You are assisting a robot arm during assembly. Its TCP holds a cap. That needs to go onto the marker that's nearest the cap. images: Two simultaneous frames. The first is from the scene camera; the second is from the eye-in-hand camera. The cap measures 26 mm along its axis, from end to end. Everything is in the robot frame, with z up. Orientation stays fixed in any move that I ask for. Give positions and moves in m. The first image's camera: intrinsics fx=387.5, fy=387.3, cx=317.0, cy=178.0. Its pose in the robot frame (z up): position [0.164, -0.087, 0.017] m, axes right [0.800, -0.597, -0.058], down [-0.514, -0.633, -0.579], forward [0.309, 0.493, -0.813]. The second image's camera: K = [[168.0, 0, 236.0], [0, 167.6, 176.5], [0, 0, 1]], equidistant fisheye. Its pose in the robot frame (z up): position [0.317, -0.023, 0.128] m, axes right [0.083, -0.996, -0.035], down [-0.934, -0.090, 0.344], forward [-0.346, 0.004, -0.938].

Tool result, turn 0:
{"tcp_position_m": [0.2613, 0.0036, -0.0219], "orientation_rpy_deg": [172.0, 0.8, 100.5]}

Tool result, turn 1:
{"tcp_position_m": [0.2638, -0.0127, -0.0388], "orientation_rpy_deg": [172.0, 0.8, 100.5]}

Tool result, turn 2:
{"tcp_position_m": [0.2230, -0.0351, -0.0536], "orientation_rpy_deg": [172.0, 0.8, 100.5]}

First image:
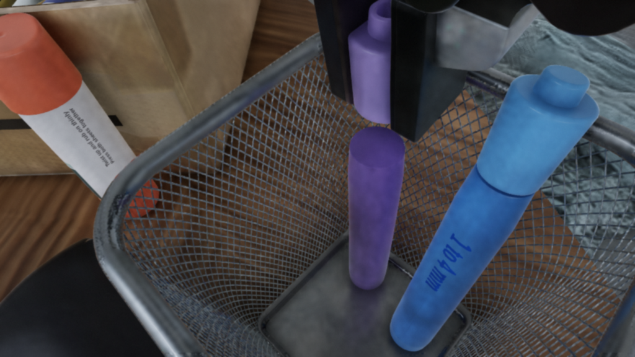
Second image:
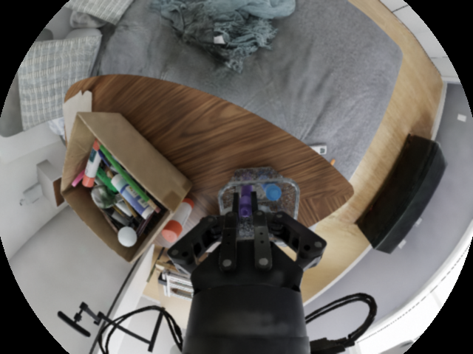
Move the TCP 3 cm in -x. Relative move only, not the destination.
[-0.0300, 0.0000, 0.0000]
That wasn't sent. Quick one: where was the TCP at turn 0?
[0.2613, 0.0036, -0.0219]
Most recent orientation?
[172.0, 0.8, 100.5]
